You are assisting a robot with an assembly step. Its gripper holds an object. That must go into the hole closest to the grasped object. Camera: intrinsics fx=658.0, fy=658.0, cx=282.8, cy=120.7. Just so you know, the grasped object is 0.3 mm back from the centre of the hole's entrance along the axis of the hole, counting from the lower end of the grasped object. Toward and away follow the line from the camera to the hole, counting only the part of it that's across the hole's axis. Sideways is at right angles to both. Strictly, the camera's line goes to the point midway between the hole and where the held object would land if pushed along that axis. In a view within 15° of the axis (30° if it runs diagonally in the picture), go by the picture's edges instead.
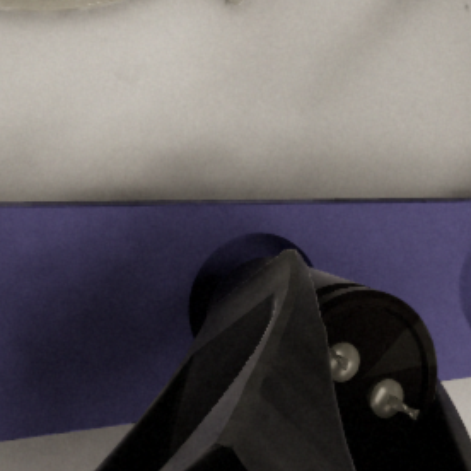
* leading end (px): (264, 318)
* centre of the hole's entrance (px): (257, 304)
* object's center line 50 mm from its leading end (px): (367, 382)
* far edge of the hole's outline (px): (313, 334)
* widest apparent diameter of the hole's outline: 146 px
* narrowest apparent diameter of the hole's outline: 130 px
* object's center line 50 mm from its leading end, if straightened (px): (375, 380)
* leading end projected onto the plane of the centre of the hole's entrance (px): (263, 317)
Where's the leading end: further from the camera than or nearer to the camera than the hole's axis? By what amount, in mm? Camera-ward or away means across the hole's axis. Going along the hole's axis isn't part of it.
further, 3.0 mm
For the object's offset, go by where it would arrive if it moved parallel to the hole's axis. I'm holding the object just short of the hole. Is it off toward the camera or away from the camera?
It's off away from the camera.
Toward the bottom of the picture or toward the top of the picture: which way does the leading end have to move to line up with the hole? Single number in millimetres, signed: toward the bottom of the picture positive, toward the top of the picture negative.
-2.0
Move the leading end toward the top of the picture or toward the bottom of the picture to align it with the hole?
up
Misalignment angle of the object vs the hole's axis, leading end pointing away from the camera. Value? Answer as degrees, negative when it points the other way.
1.3
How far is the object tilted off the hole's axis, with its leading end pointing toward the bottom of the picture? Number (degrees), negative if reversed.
-0.9
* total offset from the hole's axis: 3.6 mm
